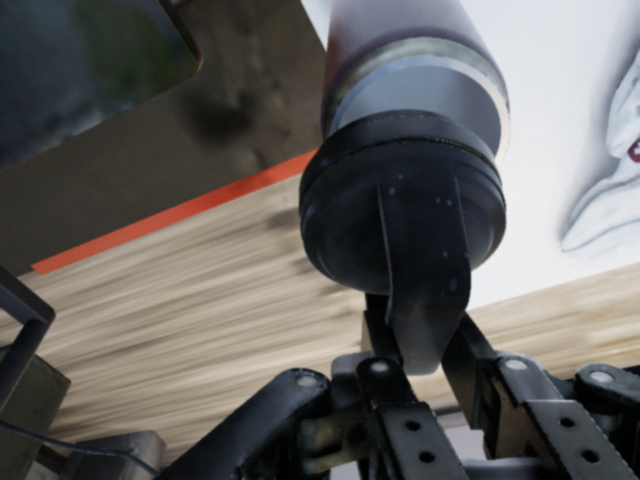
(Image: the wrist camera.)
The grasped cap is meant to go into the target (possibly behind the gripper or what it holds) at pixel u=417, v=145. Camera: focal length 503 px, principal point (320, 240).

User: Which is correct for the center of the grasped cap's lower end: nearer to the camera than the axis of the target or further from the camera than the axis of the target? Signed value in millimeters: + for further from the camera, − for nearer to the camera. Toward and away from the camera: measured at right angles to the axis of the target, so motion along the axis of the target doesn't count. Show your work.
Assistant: Leading end at (394, 177), target at (417, 145)
Gap along the axis ≈ 20.6 mm
Pushed straight in, it lands at (391, 151)
Its miss has a component of 1.4 px further from the camera
Scale that way ≈ 2.0 px/mm
Offset = 1.4 / 2.0 = 0.7 mm
=> 0.7
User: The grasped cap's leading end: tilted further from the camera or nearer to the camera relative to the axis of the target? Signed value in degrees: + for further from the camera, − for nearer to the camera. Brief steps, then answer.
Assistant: If it were straight, the grasped cap would be seen about 33° from end-on
It's seen about 47° from end-on
Its rear end leans 47 - 33 = 14° further from the camera, so its leading end points nearer to the camera
=> -14
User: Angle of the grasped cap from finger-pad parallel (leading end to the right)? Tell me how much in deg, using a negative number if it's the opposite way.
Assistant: 0
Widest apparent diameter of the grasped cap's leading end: 174 px
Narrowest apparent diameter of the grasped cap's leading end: 118 px
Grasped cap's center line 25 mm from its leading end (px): (400, 226)
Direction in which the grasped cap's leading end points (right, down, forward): [-0.01, -0.80, 0.59]
